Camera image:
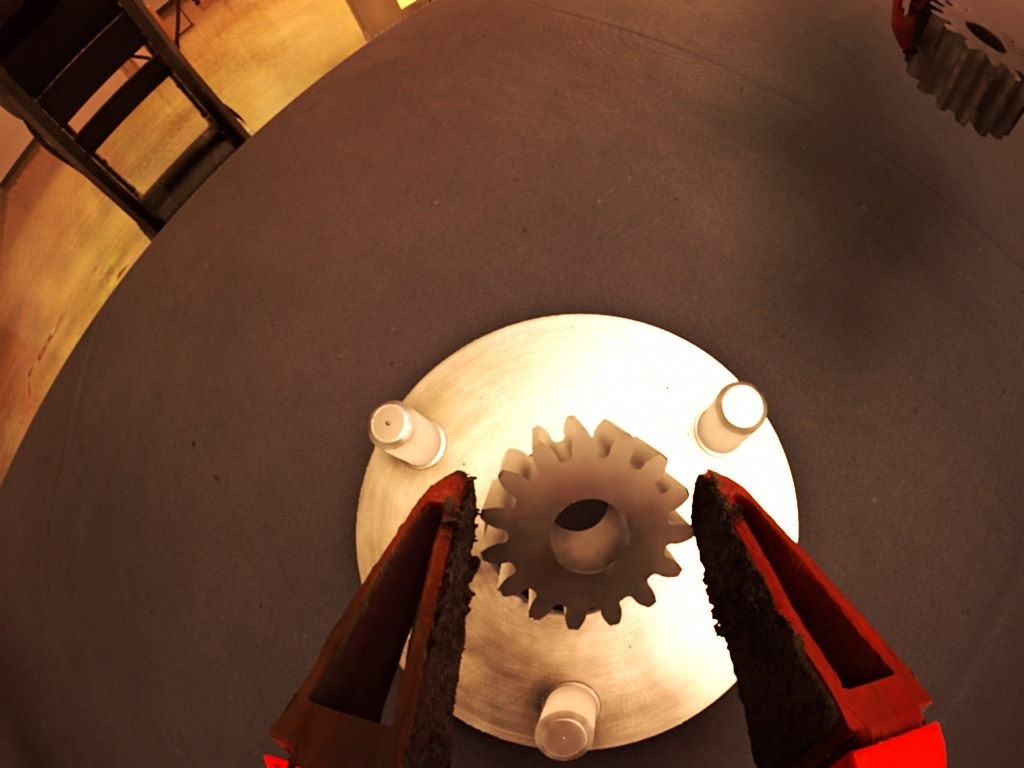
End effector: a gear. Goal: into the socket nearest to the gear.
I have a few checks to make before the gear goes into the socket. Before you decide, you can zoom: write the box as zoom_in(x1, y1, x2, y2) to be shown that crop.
zoom_in(460, 240, 860, 640)
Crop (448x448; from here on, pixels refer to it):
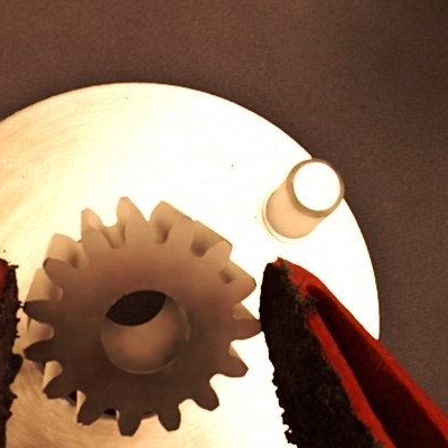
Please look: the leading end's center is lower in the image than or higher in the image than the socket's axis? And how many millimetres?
higher, 6 mm
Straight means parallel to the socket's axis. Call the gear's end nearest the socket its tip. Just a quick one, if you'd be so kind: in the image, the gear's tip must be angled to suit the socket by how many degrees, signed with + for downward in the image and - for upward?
+21°
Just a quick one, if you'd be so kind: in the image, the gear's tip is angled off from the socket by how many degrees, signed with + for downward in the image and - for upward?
-21°
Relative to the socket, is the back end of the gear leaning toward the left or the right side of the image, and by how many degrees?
Toward the right side, 8 degrees
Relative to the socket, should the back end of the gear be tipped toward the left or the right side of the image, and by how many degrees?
Toward the left side, 8 degrees
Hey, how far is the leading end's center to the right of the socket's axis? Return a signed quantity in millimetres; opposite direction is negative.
3
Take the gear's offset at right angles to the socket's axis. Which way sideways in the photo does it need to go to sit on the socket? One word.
left
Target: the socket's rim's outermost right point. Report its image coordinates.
[222, 319]
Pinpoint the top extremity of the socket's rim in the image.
[121, 228]
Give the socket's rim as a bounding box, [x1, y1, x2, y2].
[28, 229, 220, 419]
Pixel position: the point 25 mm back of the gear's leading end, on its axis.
[144, 332]
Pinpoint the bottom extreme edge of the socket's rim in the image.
[125, 420]
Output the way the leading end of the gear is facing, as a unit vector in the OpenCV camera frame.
[0.04, -0.03, 1.00]
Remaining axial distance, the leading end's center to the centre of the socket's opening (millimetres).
Can't tell exactly from nearly end-on: probably 17 to 33 mm. A side view would help.
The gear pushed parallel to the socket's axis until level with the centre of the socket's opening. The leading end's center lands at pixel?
[136, 301]
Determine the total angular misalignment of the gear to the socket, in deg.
23 degrees
